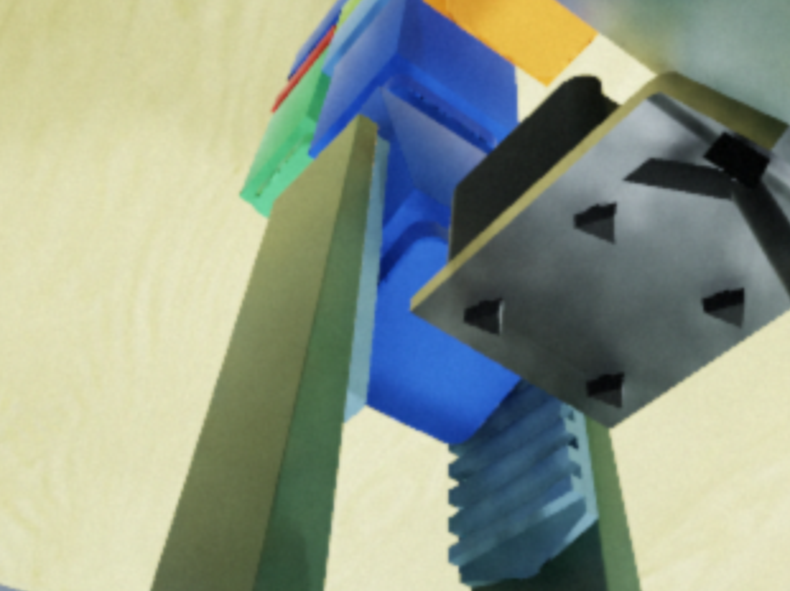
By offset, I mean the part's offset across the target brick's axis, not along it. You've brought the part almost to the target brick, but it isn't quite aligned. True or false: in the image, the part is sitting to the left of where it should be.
True
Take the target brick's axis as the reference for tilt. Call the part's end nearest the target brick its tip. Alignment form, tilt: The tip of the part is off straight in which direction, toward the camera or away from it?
The tip is off straight by 11° away from the camera.
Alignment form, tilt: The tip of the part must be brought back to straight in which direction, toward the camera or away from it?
The tip must be brought back 11° toward the camera.
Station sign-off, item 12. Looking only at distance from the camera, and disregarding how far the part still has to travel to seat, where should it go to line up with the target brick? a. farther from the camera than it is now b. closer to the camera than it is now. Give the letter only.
a
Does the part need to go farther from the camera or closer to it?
Farther from the camera, by 4 mm.
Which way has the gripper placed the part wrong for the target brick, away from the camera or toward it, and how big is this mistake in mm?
Toward the camera, 4 mm.
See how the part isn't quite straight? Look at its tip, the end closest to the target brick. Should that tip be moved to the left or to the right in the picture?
Right
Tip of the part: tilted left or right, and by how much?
Left by 12°
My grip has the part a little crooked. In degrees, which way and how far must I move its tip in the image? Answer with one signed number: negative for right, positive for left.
-12°
